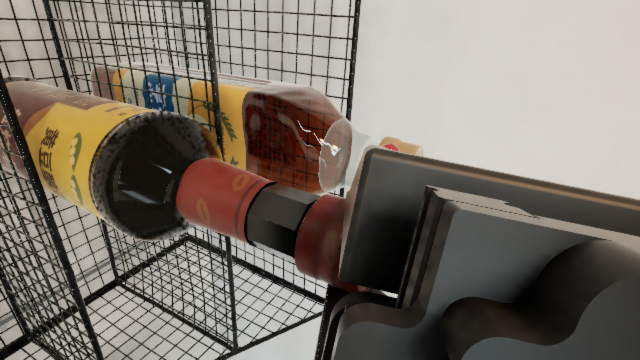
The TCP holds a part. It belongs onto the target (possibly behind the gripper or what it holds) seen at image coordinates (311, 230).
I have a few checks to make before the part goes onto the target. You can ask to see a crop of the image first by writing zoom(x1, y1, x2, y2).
zoom(270, 170, 390, 290)
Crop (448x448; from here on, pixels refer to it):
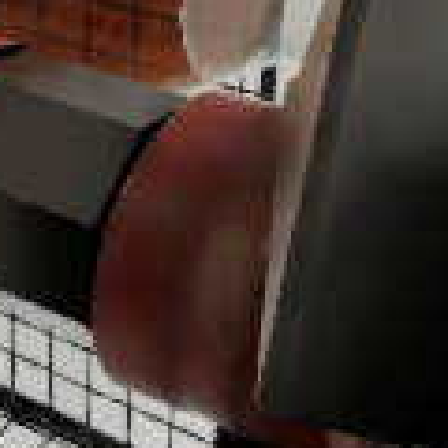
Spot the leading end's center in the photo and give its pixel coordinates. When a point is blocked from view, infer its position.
[168, 233]
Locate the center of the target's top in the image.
[156, 227]
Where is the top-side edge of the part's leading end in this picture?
[219, 89]
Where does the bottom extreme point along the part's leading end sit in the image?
[114, 382]
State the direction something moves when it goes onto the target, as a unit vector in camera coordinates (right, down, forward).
[-0.87, -0.25, 0.43]
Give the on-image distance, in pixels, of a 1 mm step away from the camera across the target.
4.0
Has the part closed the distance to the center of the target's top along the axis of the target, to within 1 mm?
Yes
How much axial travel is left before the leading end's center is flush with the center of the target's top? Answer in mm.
0.4 mm
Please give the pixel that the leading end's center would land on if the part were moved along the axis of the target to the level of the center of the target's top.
[164, 231]
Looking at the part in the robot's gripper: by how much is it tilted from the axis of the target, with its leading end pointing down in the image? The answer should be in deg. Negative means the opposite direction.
0
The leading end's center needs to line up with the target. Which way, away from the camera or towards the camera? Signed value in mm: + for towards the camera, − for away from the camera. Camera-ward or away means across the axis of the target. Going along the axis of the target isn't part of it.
2.4
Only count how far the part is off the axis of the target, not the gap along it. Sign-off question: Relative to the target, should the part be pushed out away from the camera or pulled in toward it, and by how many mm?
In toward the camera, 2.4 mm
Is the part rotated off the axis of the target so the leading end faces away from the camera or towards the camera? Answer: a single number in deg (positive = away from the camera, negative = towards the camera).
1
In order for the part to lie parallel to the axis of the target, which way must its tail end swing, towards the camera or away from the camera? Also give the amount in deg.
Away, 1 deg
